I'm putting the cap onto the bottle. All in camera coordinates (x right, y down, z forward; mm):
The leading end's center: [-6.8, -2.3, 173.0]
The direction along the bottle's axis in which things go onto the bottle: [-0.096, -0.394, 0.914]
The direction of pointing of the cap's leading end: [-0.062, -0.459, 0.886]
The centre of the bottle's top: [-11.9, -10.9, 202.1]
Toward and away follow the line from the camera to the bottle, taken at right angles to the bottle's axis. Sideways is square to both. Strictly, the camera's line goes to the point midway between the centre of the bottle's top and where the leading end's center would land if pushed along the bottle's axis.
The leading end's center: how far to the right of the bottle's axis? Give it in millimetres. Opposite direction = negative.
3
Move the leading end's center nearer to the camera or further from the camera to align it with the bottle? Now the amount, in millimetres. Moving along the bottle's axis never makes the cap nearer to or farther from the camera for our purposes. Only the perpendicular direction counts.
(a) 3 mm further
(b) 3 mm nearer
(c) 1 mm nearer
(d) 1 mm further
a
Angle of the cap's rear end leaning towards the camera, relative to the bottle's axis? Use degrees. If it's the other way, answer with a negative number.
-4
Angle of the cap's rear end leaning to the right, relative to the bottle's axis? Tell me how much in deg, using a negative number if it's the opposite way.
-2
